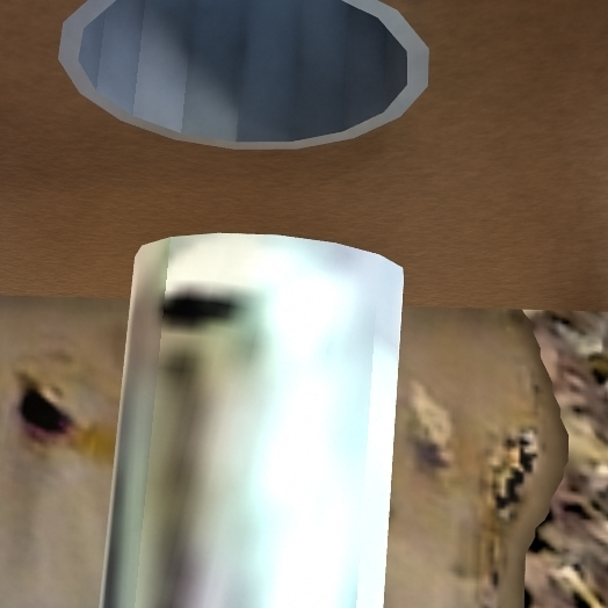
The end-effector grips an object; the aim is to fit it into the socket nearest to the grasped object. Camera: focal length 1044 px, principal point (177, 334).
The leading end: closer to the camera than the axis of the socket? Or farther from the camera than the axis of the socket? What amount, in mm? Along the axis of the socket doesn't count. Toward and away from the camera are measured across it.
farther, 8 mm

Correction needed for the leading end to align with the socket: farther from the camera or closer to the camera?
closer

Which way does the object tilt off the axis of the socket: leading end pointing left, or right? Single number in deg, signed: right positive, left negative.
0

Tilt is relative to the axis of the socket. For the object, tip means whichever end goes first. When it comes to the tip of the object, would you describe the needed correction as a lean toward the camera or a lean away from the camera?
Away

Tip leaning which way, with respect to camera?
Toward the camera.

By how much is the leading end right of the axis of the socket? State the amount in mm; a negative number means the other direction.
3

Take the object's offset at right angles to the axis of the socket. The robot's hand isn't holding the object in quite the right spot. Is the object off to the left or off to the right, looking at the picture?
It's off to the right.

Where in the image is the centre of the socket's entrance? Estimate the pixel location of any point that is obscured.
(241, 72)

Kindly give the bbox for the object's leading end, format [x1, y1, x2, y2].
[134, 233, 403, 295]

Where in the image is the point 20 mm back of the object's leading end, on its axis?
(243, 572)

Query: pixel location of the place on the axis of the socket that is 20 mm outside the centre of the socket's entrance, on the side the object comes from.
(215, 389)

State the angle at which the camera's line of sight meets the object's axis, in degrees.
77 deg

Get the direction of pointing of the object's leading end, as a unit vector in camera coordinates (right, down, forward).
[0.09, -0.98, 0.15]

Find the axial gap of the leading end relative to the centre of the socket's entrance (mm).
10 mm

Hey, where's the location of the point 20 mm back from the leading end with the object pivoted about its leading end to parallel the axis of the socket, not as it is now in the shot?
(246, 573)

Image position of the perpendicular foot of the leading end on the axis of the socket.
(229, 222)

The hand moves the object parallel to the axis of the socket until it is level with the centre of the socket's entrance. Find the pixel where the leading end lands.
(278, 132)
